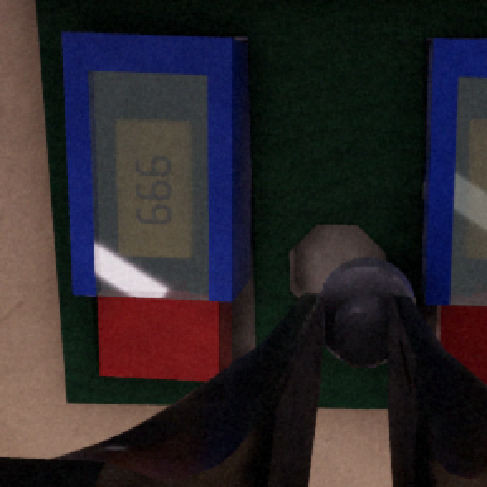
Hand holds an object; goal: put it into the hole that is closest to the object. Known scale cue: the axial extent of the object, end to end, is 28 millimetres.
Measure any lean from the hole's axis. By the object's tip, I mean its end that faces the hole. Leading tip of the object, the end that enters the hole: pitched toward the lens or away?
Away
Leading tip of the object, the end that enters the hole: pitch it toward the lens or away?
Toward the lens
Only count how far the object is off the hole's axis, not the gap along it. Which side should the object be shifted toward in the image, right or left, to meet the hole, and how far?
Left, 10.4 mm
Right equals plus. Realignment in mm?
-10.4 mm
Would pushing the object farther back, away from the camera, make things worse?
Yes
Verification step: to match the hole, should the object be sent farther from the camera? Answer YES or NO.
NO
